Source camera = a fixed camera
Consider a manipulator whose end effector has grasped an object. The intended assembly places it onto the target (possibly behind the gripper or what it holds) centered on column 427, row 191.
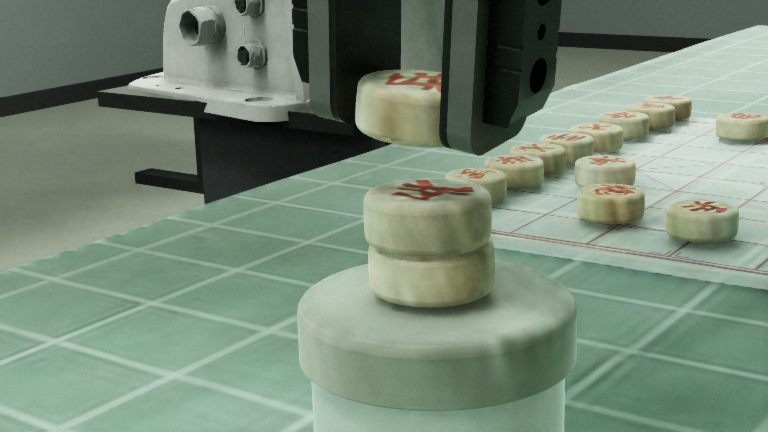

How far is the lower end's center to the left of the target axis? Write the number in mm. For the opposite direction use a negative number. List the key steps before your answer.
Lower end at (418, 132), target at (427, 191)
Gap along the axis ≈ 11.3 mm
Pushed straight on, it lands at (419, 188)
Its miss has a component of 7.4 px left
Scale that way ≈ 5.07 px/mm
Offset = 7.4 / 5.07 = 1.5 mm
So: 1.5
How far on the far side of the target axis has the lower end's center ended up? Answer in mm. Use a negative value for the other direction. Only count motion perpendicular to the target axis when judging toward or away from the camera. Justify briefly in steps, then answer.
Lower end at (418, 132), target at (427, 191)
Gap along the axis ≈ 11.3 mm
Pushed straight on, it lands at (419, 188)
Its miss has a component of 3.3 px to the far side
Scale that way ≈ 1.22 px/mm
Offset = 3.3 / 1.22 = 2.7 mm
So: 2.7
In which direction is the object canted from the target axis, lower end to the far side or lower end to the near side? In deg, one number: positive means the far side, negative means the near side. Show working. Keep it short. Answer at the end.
Lower end at (418, 132)
10 mm back along its center line: (422, 82)
If it were straight, that would be at (417, 81)
The difference has a component of 0.5 px to the near side
At about 0.79 px/mm, that's 0.5 / 0.79 = 0.6 mm
Its top leans asin(0.6 / 10) = 3° that way, so its lower end points to the far side
So: 3
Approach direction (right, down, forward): [0.03, 0.96, 0.26]
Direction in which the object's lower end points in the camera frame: [-0.07, 0.94, 0.32]
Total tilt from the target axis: 7°
